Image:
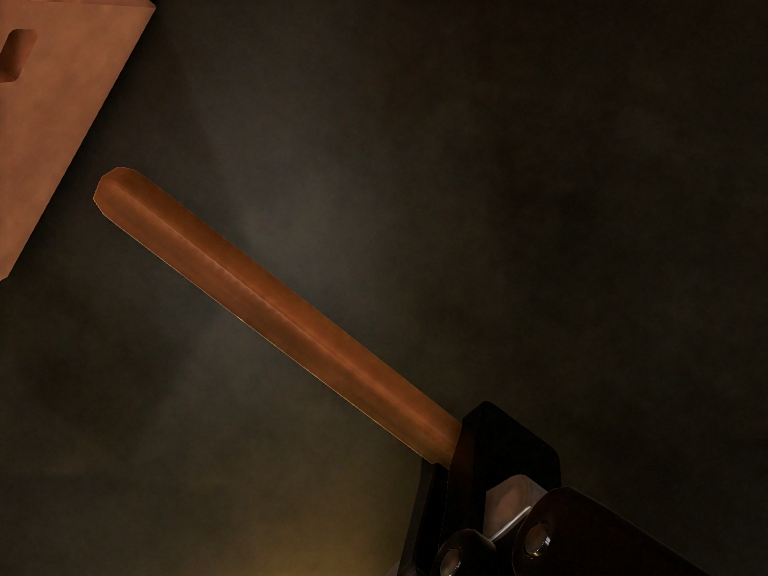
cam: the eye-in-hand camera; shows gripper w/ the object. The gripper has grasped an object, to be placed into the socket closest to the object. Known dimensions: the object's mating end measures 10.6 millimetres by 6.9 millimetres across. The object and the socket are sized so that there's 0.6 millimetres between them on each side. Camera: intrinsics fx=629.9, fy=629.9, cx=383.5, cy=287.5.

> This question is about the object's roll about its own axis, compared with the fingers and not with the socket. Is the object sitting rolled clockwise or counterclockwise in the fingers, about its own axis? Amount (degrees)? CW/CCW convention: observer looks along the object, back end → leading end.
Counterclockwise, 10°
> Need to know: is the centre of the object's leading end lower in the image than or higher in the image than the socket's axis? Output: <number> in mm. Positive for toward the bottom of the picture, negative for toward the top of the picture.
8.1
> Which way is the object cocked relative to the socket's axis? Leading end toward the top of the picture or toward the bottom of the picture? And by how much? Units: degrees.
0°
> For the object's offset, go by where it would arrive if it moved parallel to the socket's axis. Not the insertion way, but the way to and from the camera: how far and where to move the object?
6.4 mm closer to the camera
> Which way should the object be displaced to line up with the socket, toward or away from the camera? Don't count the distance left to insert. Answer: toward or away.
toward
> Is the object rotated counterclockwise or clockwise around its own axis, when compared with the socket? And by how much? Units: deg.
Counterclockwise, 16°
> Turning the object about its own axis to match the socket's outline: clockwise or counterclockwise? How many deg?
Clockwise, 16°
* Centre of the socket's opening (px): [14, 56]
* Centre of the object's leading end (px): [105, 181]
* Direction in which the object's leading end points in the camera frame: [-0.78, -0.61, -0.13]
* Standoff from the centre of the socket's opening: 24.0 mm
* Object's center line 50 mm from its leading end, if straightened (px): [308, 336]
